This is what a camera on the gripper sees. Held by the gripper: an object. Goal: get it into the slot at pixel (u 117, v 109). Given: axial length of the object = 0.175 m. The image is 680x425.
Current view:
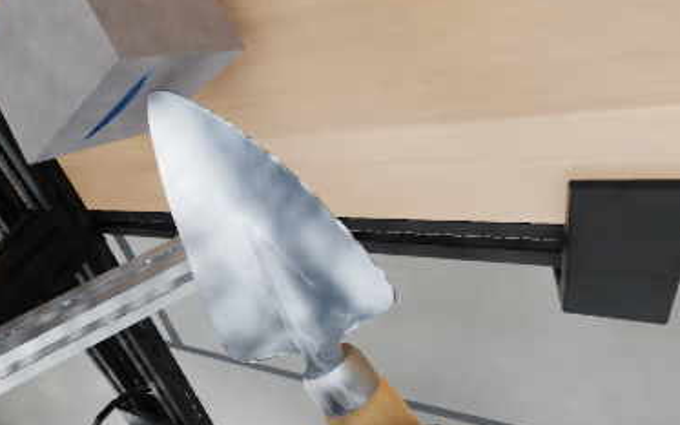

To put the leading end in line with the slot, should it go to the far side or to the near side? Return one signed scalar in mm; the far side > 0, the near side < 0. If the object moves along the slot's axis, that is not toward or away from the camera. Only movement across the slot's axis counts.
0.7
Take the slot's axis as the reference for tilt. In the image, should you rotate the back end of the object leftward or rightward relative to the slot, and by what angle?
Leftward, 5°
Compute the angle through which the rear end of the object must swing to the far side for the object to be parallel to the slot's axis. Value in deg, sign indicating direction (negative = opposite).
4
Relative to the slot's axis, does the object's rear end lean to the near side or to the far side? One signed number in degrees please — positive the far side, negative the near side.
-4
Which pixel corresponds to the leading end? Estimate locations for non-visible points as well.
(150, 91)
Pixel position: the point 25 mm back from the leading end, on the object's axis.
(203, 166)
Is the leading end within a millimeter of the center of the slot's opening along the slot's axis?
yes
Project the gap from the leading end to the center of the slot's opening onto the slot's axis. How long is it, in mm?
0.2 mm
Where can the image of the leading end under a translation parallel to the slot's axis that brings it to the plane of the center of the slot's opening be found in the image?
(149, 90)
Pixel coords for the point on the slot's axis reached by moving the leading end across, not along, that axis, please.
(117, 110)
